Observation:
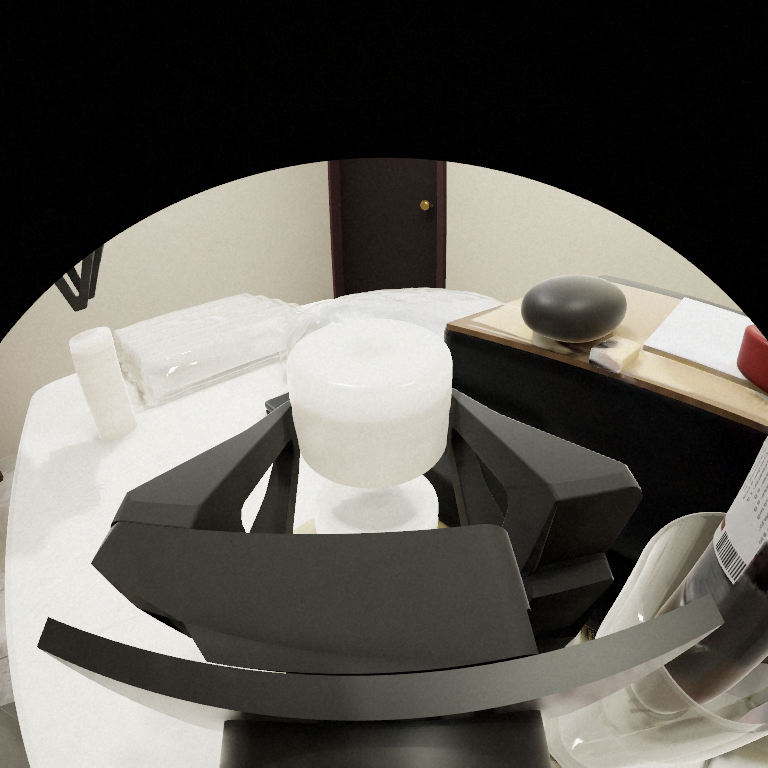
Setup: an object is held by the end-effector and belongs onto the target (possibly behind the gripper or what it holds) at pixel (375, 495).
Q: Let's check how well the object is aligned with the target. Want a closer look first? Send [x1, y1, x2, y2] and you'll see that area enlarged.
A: [170, 270, 520, 620]
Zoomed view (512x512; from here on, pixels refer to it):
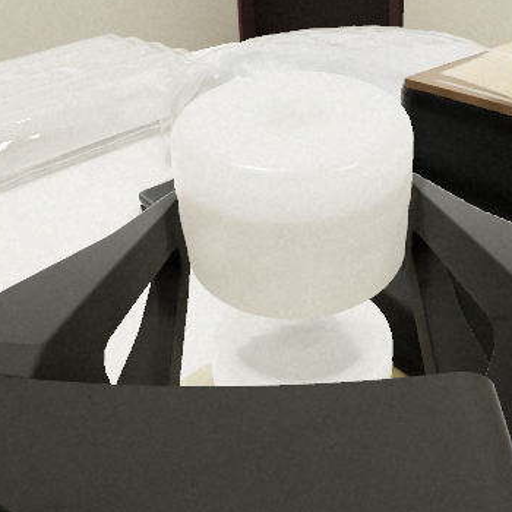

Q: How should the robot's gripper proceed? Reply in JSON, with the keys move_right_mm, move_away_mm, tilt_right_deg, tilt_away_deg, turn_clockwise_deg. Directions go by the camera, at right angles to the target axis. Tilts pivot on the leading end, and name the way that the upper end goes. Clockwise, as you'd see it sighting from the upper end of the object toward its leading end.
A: {"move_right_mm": 0.1, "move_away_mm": 2.6, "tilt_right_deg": 0, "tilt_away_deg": 7, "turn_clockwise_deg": 0}

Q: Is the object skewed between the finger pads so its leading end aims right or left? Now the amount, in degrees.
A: left, 0.1°

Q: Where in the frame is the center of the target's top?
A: (300, 329)

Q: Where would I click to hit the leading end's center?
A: (296, 238)

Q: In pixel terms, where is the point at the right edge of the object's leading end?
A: (403, 232)

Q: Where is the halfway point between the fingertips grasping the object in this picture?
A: (293, 204)

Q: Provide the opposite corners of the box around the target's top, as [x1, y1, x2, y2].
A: [214, 277, 386, 393]

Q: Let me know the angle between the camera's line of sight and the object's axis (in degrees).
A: 50.3°

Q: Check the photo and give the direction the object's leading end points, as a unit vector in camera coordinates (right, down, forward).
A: [0.02, 0.84, 0.54]

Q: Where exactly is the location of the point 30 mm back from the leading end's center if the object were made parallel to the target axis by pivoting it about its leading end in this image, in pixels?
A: (291, 124)

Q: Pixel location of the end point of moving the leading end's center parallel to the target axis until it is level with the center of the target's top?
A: (300, 335)
